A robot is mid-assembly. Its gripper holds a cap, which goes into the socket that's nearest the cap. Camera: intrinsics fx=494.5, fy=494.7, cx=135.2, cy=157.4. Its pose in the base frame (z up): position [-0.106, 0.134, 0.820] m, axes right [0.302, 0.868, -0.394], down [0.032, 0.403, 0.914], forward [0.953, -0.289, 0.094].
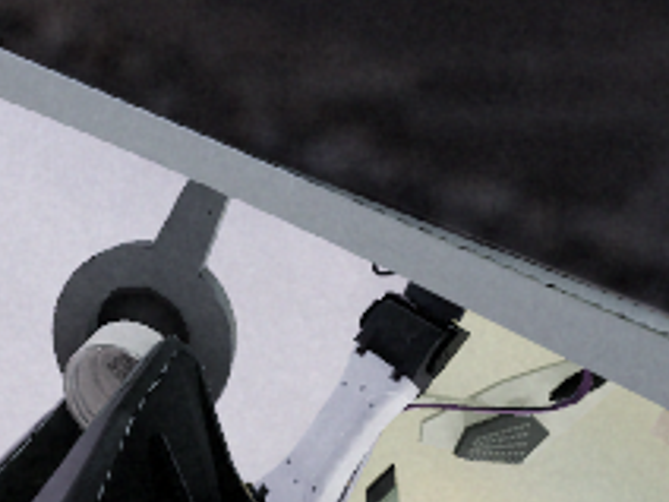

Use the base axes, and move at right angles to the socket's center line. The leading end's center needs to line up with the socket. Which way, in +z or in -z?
-z

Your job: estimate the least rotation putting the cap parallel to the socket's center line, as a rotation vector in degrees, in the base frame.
[0, -12, 2]

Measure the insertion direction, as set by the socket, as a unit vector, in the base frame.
[1.00, 0.00, 0.00]

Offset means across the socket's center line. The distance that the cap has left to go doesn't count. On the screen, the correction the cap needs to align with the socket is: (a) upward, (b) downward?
(a) upward

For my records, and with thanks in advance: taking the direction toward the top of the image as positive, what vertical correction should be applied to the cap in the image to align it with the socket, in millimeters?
+4.6 mm

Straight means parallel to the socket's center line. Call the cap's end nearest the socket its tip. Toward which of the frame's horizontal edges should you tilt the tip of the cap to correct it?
Toward the bottom edge

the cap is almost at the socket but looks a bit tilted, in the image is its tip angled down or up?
its tip is angled up.

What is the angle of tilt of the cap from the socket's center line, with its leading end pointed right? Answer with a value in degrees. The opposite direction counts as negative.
3.1

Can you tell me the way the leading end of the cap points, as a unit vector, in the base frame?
[0.98, -0.04, -0.21]
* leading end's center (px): [134, 367]
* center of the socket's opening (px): [136, 340]
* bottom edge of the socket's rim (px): [136, 395]
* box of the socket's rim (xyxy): [86, 285, 189, 395]
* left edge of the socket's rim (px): [86, 335]
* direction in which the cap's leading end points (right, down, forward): [0.35, -0.18, 0.92]
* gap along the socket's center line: 8.6 mm
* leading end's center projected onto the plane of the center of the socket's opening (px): [143, 357]
